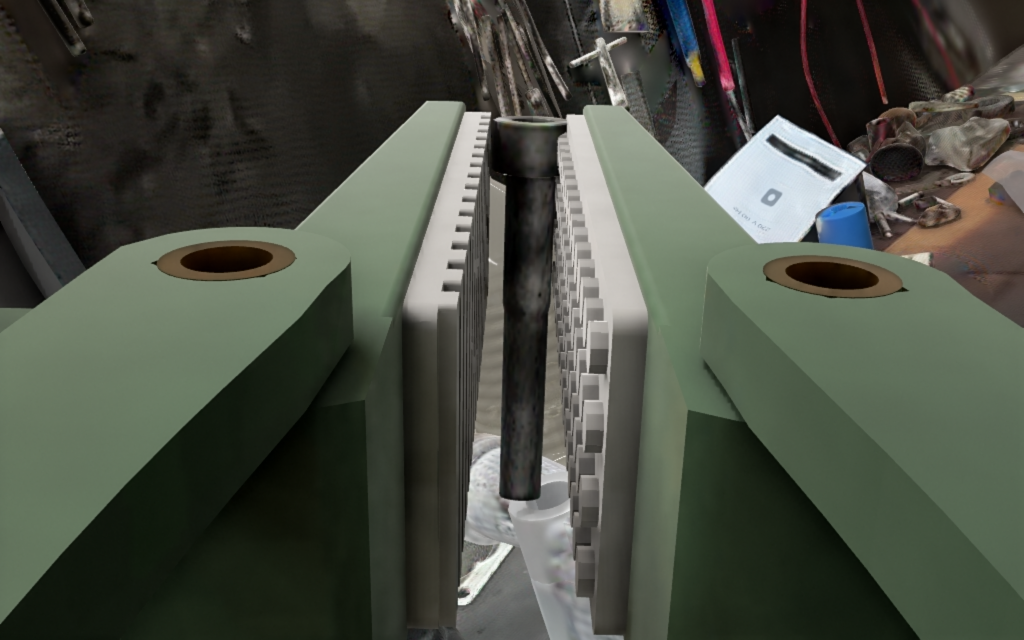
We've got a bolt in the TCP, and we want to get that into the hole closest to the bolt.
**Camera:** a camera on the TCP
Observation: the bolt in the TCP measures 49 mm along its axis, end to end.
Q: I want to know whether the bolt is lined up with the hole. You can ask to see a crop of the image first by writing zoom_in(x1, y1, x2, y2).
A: zoom_in(340, 250, 730, 640)
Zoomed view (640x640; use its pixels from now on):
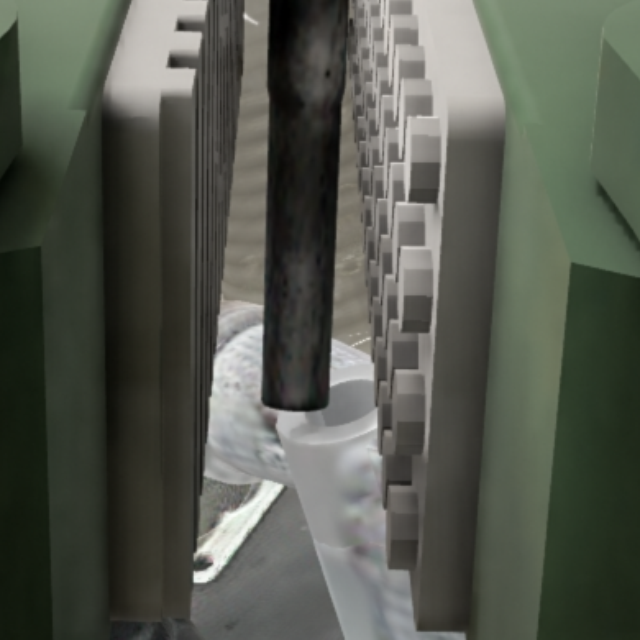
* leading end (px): [294, 406]
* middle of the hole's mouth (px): [343, 401]
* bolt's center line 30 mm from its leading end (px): [307, 47]
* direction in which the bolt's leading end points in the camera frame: [-0.03, 0.94, 0.35]
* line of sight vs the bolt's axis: 60°
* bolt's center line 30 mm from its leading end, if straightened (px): [177, 65]
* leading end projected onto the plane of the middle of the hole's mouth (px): [303, 429]

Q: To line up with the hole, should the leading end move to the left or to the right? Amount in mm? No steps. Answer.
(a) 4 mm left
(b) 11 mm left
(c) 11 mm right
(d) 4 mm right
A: d

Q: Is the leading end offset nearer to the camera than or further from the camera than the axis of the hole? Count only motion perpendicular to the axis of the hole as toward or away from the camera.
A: nearer

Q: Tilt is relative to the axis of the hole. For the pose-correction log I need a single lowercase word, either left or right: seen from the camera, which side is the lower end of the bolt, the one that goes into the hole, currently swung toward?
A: left

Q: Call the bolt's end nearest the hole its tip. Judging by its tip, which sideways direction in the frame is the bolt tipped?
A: Left
